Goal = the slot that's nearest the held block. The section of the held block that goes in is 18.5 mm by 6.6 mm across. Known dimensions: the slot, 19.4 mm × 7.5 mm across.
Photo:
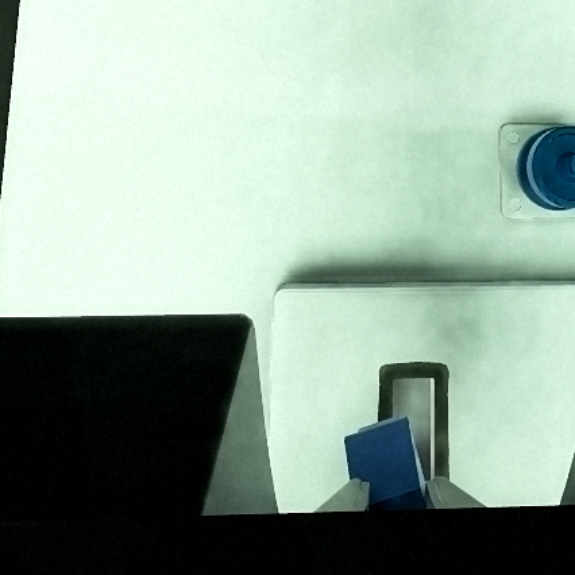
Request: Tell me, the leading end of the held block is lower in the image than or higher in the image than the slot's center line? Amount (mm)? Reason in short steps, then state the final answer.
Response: Leading end at (394,484), slot at (413,438)
Gap along the axis ≈ 20.1 mm
Pushed straight in, it lands at (390,453)
Its miss has a component of 14.7 px toward the bottom of the picture
Scale that way ≈ 6.35 px/mm
Offset = 14.7 / 6.35 = 2.3 mm
Answer: 2.3 mm lower
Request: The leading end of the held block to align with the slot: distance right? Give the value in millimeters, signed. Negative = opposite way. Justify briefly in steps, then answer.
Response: Leading end at (394,484), slot at (413,438)
Gap along the axis ≈ 20.1 mm
Pushed straight in, it lands at (390,453)
Its miss has a component of 22.8 px left
Scale that way ≈ 5.82 px/mm
Offset = 22.8 / 5.82 = 3.9 mm
Answer: 3.9
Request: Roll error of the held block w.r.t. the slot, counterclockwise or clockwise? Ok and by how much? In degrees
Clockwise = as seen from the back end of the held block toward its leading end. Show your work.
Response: Across its leading end, its midline runs from (374,491) to (415,477)
Matched to the slot, that would run from (373,485) to (416,484)
So it's rolled about 16° counterclockwise
Answer: 16° counterclockwise
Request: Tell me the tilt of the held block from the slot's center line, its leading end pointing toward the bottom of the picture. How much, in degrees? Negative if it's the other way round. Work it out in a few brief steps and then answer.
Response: Leading end at (394,484)
10 mm back along its center line: (395,503)
If it were straight, that would be at (397,502)
The difference has a component of 0.5 px toward the bottom of the picture
At about 7.66 px/mm, that's 0.5 / 7.66 = 0.1 mm
Its back end leans asin(0.1 / 10) = 1° that way, so its leading end points toward the top of the picture
Answer: -1
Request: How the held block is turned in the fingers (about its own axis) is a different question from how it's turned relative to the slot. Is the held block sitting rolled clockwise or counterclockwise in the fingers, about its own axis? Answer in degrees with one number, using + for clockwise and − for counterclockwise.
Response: -16
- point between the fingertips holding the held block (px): (393,506)
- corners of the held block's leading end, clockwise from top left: (358,428), (399,415), (432,541), (390,556)
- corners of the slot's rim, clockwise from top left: (392,378), (435,377), (435,500), (390,501)
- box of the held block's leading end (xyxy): [358, 415, 432, 556]
